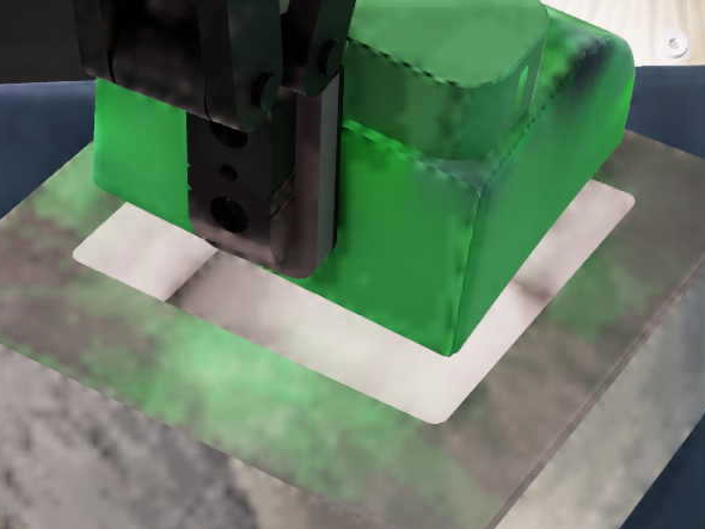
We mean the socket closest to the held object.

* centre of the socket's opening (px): (355, 226)
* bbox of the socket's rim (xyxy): [64, 58, 639, 428]
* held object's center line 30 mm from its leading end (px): (382, 20)
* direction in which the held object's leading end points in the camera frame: [-0.08, 0.68, 0.73]
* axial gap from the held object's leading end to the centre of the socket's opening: 7.2 mm
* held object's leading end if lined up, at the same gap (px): (356, 192)
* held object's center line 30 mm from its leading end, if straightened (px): (365, 12)
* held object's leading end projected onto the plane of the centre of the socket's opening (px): (359, 196)
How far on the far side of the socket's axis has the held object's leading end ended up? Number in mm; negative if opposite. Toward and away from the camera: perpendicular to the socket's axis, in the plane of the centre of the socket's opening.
7.7
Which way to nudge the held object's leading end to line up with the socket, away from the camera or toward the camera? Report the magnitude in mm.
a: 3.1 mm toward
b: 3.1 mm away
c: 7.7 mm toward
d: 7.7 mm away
c
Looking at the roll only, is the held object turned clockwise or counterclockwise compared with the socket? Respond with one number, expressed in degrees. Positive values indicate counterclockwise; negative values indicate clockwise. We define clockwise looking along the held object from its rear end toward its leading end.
3
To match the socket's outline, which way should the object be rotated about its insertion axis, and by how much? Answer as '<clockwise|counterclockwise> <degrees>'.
clockwise 3
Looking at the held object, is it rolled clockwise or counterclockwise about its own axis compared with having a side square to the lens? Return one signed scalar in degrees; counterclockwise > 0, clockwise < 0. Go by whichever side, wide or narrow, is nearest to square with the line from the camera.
-23
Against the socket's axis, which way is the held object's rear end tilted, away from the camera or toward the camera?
toward
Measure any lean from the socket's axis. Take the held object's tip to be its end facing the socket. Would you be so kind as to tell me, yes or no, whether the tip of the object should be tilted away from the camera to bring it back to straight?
No
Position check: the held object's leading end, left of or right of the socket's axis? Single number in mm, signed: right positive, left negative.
0.5
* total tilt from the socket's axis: 6 degrees
